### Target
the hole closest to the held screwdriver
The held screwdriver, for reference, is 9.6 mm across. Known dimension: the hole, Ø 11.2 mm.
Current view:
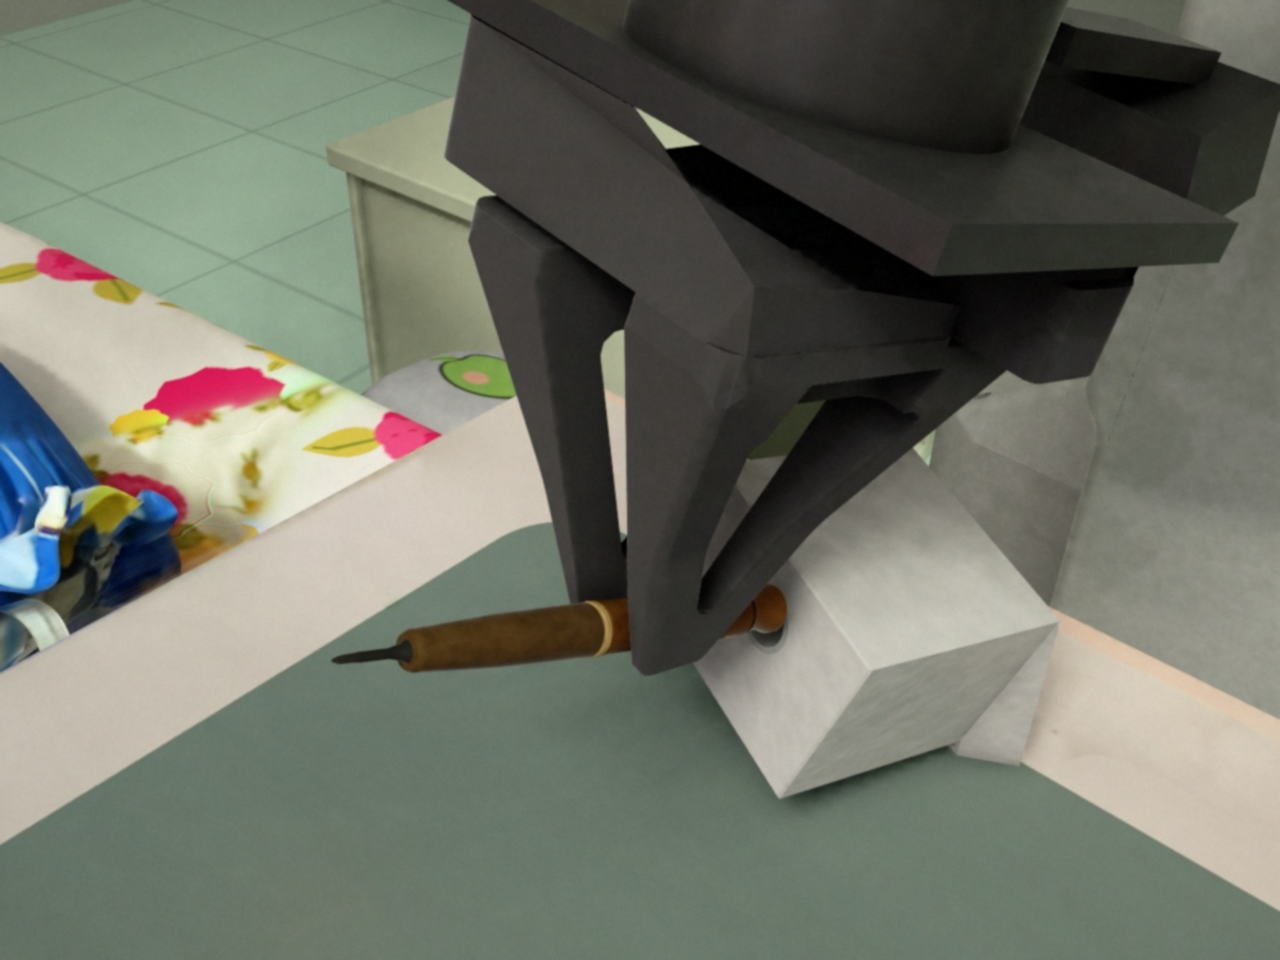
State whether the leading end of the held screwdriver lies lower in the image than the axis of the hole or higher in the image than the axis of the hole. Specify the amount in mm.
2.2 mm higher
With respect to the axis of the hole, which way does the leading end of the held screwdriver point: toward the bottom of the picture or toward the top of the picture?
Down
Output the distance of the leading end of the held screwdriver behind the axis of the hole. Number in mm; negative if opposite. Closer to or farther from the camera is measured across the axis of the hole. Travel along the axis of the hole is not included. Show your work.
Leading end at (769, 607), hole at (765, 619)
Gap along the axis ≈ 4.7 mm
Pushed straight in, it lands at (787, 603)
Its miss has a component of 25.3 px toward the viewer
Scale that way ≈ 3.2 px/mm
Offset = 25.3 / 3.2 = 7.9 mm
=> -7.9
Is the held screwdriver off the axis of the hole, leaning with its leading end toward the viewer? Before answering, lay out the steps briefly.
If it were straight, the held screwdriver would be seen about 51° from end-on
It's seen about 39° from end-on
Its rear end leans 51 - 39 = 12° toward the viewer, so its leading end points away from the viewer
=> No
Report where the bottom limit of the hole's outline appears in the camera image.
(771, 647)
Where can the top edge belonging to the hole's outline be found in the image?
(759, 592)
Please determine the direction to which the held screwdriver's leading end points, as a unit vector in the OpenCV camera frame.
[0.70, -0.01, 0.71]
